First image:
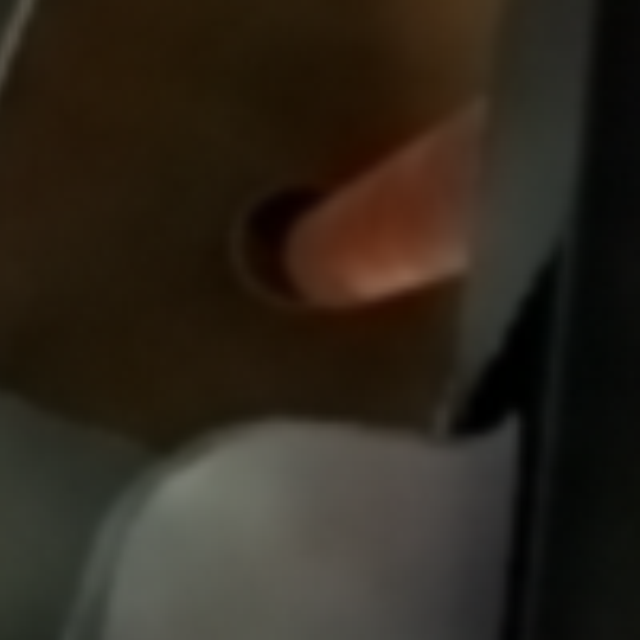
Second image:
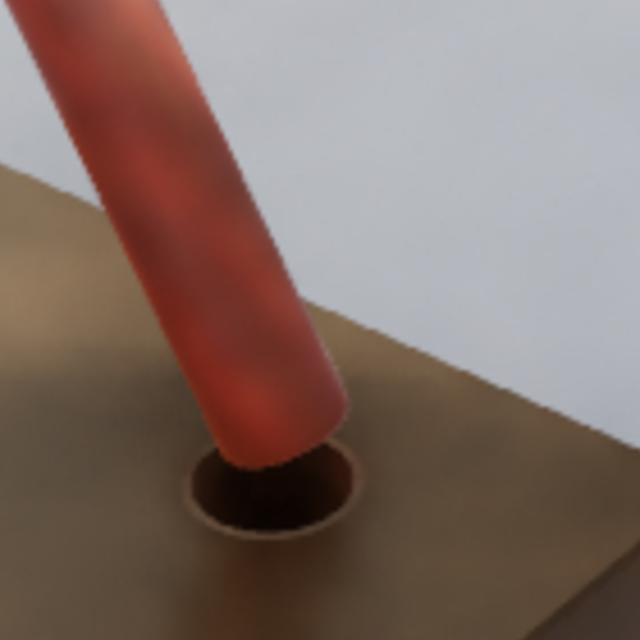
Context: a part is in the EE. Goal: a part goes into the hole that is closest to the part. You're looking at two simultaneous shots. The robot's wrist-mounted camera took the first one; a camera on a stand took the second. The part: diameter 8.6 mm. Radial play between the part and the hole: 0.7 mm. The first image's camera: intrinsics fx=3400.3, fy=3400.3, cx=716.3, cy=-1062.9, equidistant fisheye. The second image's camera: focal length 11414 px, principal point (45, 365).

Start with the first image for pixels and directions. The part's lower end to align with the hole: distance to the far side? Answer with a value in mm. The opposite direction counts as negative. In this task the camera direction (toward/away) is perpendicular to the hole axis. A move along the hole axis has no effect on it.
0

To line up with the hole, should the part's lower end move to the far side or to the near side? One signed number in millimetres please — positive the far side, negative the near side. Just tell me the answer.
0

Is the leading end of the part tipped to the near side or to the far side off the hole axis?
Far side

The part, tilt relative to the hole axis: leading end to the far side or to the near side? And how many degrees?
23° to the far side

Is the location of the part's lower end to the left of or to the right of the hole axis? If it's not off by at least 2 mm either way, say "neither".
Right

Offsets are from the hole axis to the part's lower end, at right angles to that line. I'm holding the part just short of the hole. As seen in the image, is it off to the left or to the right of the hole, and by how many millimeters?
To the right, 3 mm

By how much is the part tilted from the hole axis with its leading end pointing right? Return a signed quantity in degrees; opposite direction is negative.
-6

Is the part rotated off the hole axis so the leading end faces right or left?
Left
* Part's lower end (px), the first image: (337, 255)
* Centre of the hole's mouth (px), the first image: (301, 245)
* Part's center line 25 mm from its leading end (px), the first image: (371, 239)
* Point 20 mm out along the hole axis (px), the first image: (303, 336)
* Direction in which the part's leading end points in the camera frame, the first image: [-0.21, 0.42, 0.88]
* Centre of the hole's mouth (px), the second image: (272, 482)
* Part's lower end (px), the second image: (288, 432)
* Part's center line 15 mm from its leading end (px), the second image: (191, 229)
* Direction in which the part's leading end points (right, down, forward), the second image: [0.40, 0.83, 0.38]
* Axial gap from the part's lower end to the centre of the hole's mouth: 2 mm
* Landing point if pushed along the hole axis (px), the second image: (289, 454)
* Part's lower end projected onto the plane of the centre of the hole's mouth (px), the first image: (337, 248)

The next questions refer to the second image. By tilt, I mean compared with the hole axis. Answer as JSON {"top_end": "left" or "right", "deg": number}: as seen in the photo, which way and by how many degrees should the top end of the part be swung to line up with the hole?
{"top_end": "right", "deg": 20}

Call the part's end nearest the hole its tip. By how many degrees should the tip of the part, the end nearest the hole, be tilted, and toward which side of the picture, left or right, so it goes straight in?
20° to the left
